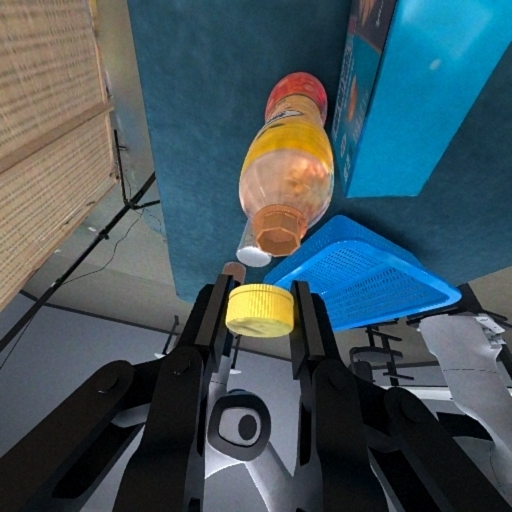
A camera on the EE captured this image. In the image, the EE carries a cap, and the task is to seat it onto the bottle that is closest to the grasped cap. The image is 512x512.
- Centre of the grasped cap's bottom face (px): (261, 298)
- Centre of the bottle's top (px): (277, 243)
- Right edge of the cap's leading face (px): (292, 301)
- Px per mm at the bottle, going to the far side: 1.2
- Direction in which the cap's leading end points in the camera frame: [0.07, -0.80, 0.59]
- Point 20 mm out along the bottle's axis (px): (273, 274)
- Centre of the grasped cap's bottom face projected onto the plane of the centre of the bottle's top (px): (268, 249)

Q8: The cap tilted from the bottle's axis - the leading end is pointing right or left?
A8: Left

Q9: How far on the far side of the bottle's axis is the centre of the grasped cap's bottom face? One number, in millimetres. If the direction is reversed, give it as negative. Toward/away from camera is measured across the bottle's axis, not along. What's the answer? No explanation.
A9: +6

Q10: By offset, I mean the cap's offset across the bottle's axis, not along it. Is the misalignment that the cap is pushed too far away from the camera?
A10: Yes
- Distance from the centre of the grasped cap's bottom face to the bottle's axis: 7 mm
